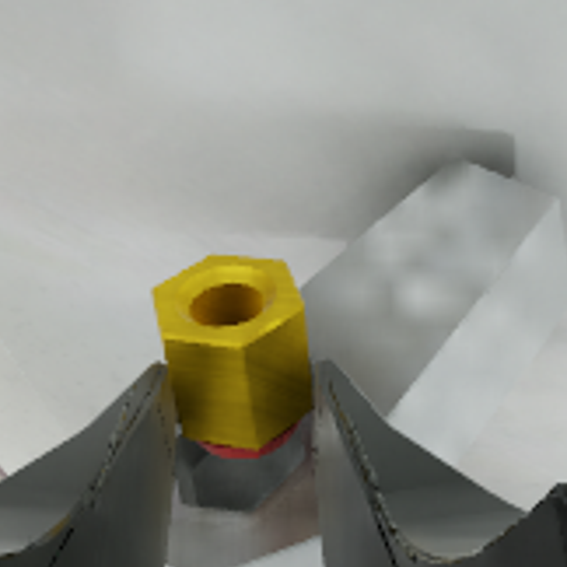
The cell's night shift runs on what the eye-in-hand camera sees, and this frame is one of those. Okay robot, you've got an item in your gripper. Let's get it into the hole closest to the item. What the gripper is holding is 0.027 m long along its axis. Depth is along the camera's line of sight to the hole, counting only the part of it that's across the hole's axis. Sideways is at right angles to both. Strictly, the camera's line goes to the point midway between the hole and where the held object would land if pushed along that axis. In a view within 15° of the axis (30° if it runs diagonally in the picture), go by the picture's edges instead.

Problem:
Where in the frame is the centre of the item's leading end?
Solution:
(245, 421)
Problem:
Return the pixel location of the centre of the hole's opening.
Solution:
(235, 450)
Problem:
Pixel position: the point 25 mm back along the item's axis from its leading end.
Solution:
(226, 305)
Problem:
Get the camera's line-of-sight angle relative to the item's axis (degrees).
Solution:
46°
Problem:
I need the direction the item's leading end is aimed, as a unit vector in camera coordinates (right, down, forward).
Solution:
[0.09, 0.76, 0.64]
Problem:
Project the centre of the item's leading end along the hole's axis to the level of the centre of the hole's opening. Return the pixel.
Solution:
(258, 442)
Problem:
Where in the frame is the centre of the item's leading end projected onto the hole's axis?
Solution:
(221, 429)
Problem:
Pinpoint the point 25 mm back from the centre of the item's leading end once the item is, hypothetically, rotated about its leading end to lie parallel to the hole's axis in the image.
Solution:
(188, 332)
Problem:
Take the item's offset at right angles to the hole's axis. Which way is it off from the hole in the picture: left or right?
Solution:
Right
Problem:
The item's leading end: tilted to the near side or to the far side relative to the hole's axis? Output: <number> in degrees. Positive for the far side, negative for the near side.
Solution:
-3
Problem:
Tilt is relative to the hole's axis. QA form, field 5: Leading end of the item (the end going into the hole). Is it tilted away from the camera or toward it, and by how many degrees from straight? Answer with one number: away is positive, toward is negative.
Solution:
-3°
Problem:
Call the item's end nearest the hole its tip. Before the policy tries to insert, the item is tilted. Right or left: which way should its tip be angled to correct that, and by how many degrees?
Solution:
Right, 17 degrees
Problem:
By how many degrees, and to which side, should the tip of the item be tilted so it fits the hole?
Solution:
17° to the right
